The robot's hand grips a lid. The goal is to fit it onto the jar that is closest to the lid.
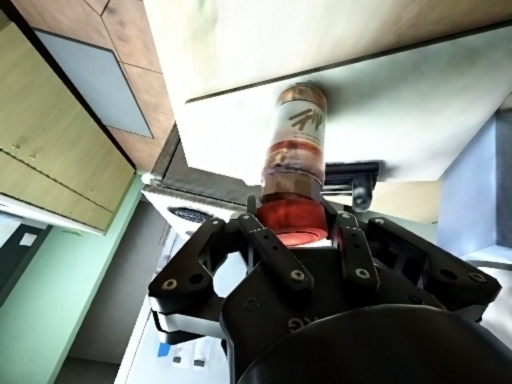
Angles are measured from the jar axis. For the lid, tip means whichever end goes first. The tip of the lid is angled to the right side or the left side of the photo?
It is angled to the left side.
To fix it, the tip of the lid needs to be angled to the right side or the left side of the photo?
It needs to be angled to the right side.
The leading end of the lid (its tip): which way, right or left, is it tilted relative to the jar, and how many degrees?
Left, 12°
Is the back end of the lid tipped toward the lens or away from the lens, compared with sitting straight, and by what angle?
Toward the lens, 2°
